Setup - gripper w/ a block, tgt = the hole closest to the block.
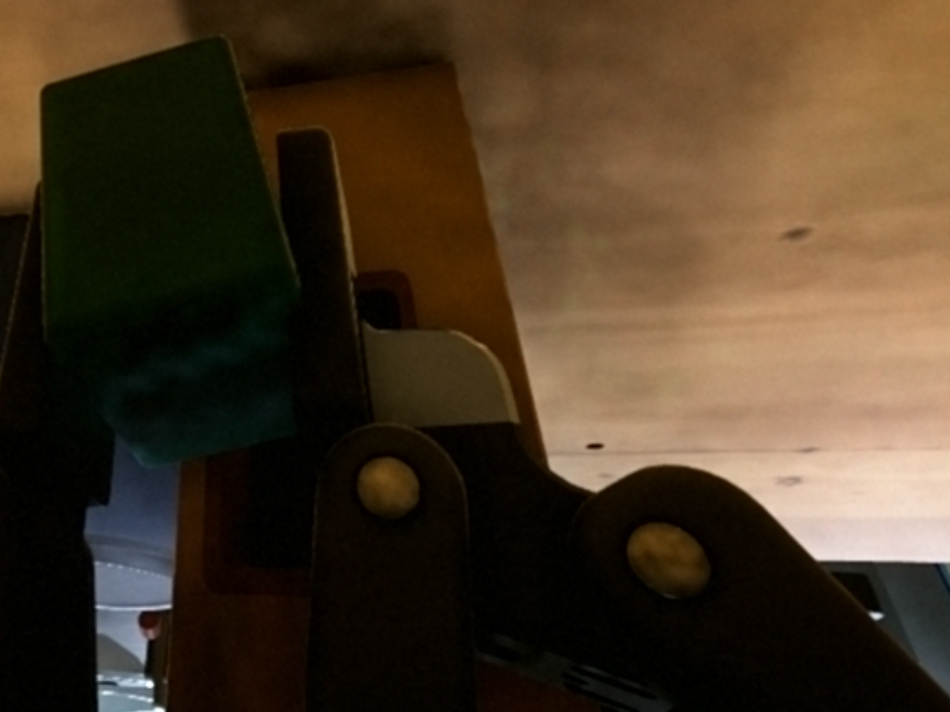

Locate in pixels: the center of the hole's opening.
(314, 416)
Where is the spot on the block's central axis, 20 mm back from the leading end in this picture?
(179, 244)
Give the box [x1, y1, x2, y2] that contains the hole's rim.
[218, 287, 433, 569]
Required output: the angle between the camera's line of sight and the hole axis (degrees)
23.1
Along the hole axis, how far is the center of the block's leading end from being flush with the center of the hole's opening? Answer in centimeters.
1.30 cm
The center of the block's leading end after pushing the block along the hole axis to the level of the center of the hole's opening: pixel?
(232, 361)
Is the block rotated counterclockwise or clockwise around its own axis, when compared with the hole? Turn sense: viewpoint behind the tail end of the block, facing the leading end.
Counterclockwise
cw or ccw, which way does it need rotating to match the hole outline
cw
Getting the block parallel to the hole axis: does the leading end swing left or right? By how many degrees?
1.0° right
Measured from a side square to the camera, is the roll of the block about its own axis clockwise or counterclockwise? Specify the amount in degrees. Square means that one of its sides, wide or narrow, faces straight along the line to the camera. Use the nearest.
11.4° clockwise
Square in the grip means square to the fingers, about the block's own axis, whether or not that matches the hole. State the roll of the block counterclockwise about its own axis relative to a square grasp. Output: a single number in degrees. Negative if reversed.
+9.8
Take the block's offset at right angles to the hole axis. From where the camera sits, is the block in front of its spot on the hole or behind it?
behind
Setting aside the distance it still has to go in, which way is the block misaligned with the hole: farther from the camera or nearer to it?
Farther
